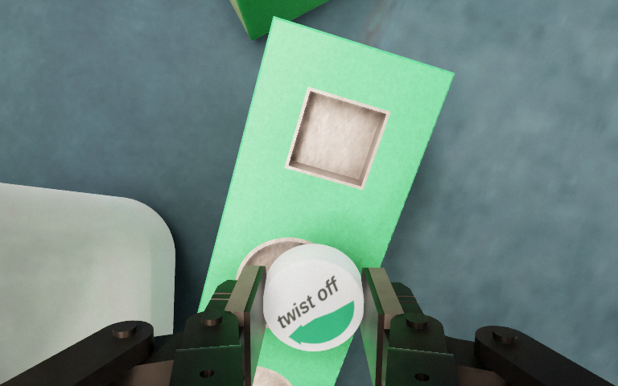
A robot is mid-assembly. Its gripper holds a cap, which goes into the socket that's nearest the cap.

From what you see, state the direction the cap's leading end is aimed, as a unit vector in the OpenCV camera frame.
[0.01, -0.26, 0.97]
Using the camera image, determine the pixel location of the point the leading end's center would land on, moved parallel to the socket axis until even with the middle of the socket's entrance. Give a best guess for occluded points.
(313, 282)
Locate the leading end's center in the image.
(313, 289)
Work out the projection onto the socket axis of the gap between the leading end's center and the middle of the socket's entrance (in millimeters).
4.9 mm
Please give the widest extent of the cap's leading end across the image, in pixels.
98 px
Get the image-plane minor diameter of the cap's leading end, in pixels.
89 px
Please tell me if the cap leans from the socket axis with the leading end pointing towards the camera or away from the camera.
away
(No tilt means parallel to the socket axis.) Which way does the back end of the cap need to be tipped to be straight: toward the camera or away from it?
The back end needs to be tipped away from the camera.
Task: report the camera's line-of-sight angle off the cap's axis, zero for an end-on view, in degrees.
26.6°
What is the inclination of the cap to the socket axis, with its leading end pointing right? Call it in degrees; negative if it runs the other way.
0.6
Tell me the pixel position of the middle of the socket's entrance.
(289, 286)
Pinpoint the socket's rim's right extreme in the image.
(338, 288)
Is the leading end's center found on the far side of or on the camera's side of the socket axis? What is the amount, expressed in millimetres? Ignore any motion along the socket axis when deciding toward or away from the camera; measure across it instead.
camera's side, 2.1 mm
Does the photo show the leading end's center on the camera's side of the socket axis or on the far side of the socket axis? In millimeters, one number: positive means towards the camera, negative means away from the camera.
2.1
